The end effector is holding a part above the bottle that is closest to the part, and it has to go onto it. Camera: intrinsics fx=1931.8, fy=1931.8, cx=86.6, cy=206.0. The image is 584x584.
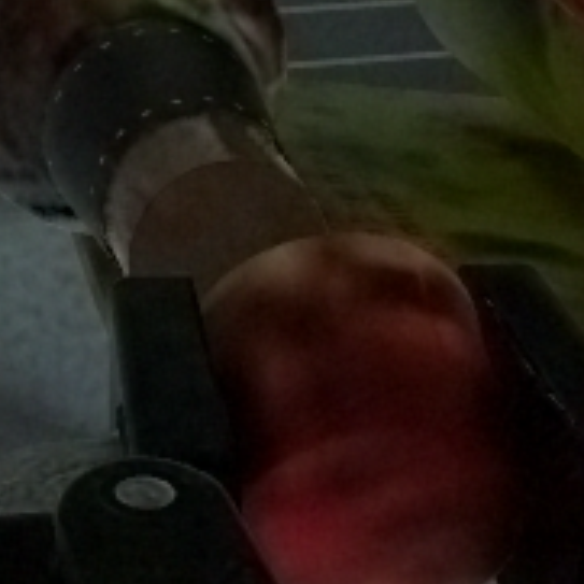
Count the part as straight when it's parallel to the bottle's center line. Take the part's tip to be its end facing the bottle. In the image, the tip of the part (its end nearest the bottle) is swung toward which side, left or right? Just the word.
right

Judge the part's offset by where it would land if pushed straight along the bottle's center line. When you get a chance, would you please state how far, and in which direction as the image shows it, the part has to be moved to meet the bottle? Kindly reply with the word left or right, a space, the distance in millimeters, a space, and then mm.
left 1 mm

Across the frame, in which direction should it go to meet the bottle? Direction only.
left

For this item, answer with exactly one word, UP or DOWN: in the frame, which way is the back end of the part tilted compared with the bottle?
DOWN

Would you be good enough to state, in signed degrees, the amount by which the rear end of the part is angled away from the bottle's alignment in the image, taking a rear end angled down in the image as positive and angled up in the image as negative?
+19.6°

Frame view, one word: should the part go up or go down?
down

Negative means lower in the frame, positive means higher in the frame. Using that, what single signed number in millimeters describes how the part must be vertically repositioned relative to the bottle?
-4 mm

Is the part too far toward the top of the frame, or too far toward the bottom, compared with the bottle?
Too far toward the top
